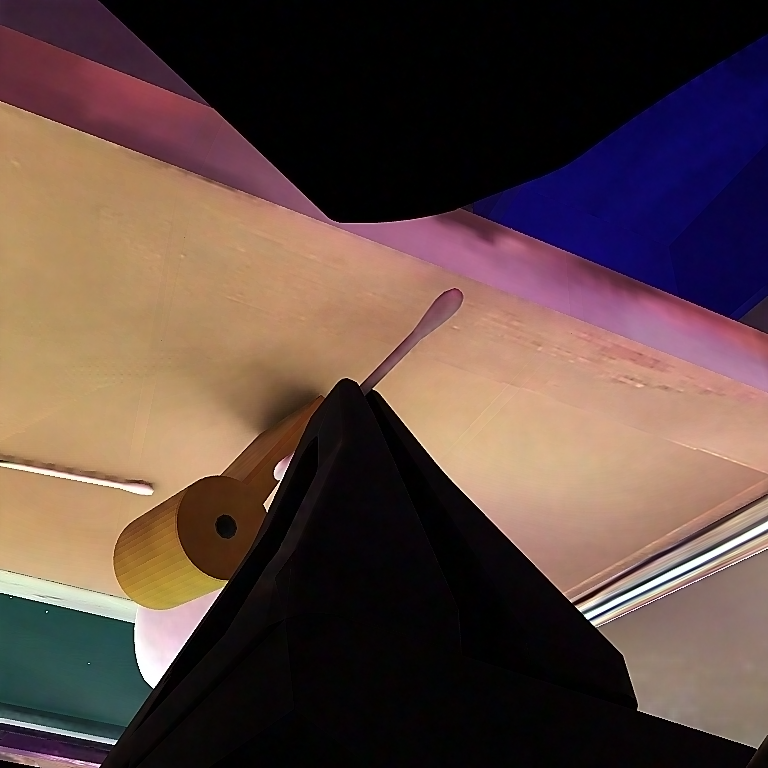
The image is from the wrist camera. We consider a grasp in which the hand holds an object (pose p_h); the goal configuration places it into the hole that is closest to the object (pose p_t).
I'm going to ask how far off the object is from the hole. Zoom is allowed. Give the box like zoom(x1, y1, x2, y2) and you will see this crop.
zoom(190, 420, 330, 560)
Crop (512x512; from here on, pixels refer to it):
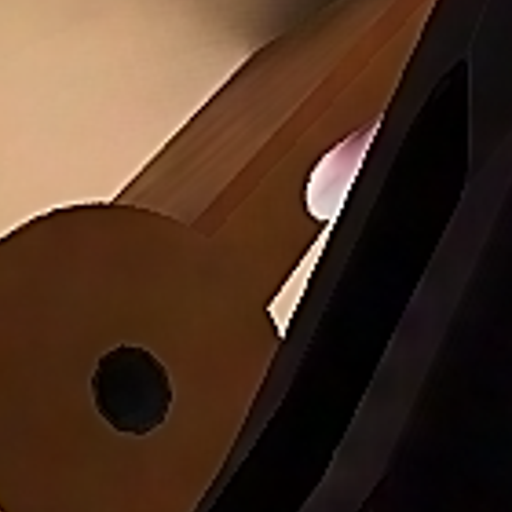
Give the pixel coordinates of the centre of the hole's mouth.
(132, 389)
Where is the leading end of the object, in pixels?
(319, 208)
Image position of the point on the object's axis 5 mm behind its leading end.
(353, 173)
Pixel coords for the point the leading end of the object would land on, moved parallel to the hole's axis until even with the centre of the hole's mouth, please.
(178, 286)
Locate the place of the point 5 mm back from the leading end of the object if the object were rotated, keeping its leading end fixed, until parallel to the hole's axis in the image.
(363, 183)
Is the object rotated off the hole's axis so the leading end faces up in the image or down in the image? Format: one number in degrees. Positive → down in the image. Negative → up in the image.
+10
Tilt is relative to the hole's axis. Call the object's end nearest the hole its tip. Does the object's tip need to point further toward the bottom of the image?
No
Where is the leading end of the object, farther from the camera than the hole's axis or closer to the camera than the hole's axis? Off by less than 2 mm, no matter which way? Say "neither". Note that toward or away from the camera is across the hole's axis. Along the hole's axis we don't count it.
Farther
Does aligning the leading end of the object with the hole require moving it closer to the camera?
Yes
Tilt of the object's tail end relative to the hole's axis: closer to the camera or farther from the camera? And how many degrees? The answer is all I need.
3° closer
